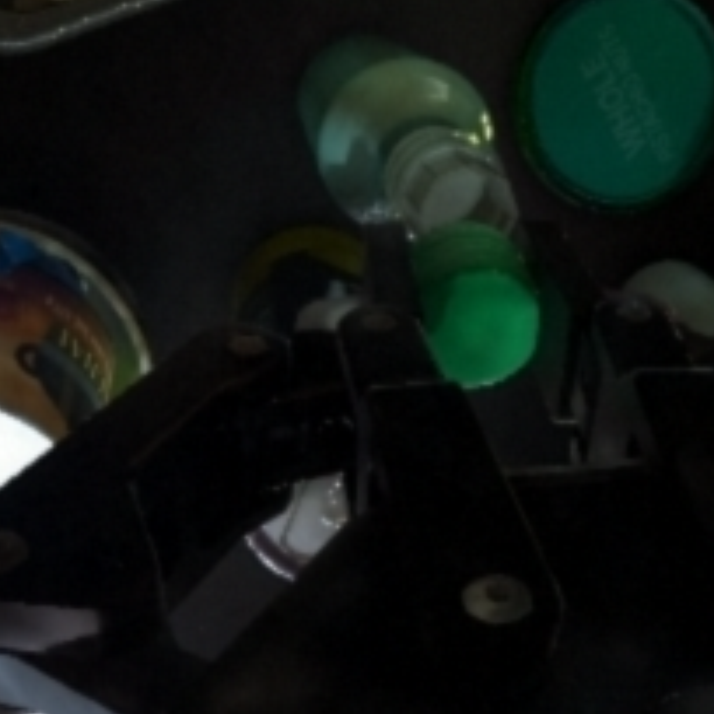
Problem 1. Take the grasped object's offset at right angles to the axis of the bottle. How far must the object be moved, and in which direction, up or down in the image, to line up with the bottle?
11.6 mm up
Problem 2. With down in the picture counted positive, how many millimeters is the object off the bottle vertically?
11.6 mm
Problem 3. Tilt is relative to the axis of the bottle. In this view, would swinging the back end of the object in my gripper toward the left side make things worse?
Yes
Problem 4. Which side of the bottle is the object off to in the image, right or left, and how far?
Left, 2.3 mm
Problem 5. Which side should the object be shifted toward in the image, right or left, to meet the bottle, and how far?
Right, 2.3 mm
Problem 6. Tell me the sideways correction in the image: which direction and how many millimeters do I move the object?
Right, 2.3 mm
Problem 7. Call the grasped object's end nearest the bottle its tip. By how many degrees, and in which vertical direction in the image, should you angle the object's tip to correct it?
6.8° down
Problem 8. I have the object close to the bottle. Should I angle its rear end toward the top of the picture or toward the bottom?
Top
